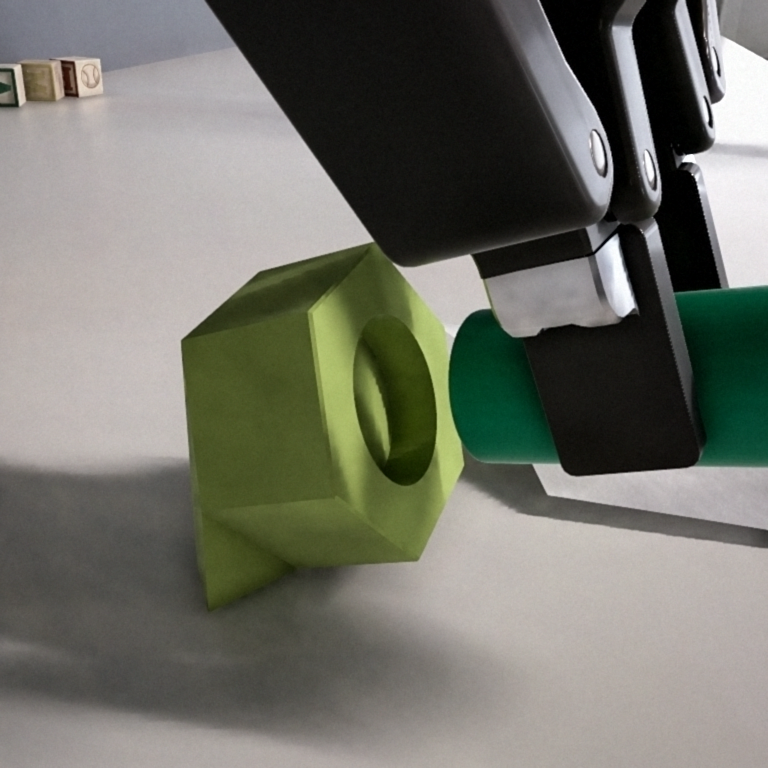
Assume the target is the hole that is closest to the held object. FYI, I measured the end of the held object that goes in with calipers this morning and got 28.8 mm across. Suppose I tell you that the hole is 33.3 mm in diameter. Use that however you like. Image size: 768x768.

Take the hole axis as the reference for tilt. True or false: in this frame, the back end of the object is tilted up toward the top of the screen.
False

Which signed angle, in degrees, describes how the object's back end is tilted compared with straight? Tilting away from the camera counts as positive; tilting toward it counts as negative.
-4°

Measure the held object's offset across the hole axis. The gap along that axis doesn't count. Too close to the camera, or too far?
Too far.

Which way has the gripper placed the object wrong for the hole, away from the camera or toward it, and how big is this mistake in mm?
Away from the camera, 4.6 mm.

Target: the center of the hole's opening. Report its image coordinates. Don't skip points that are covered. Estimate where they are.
[398, 399]

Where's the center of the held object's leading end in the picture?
[481, 386]

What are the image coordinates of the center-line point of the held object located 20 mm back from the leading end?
[584, 382]

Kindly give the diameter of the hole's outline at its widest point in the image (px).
173

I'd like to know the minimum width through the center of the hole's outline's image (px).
81

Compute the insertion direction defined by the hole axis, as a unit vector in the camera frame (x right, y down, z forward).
[-0.87, 0.15, 0.47]

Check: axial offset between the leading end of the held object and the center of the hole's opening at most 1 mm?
no

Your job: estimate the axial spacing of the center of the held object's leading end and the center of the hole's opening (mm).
15.4

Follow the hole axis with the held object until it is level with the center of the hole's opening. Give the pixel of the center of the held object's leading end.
[409, 397]

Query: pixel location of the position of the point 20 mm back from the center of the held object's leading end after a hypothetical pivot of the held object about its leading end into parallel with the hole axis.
[584, 369]
